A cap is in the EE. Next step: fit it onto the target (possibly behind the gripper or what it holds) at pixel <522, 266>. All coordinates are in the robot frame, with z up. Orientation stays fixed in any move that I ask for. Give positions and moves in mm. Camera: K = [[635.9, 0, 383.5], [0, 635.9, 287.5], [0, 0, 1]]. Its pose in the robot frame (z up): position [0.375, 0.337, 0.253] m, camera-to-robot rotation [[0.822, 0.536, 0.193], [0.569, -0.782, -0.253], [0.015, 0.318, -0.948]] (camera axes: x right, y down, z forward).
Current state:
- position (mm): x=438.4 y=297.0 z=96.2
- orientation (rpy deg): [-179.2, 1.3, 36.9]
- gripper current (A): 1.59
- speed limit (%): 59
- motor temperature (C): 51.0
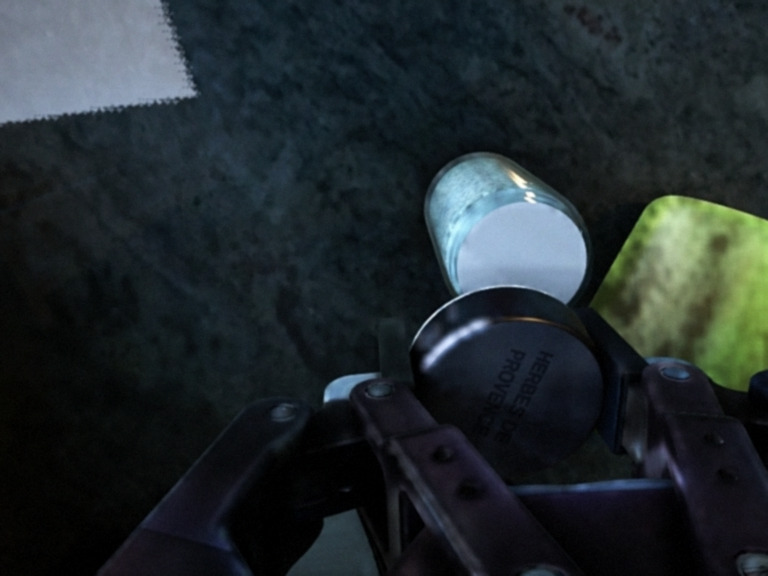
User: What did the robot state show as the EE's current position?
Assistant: x=438.4 y=297.0 z=96.2
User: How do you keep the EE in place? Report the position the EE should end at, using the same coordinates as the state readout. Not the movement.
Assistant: x=438.4 y=297.0 z=96.2
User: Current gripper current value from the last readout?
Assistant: 1.59 A
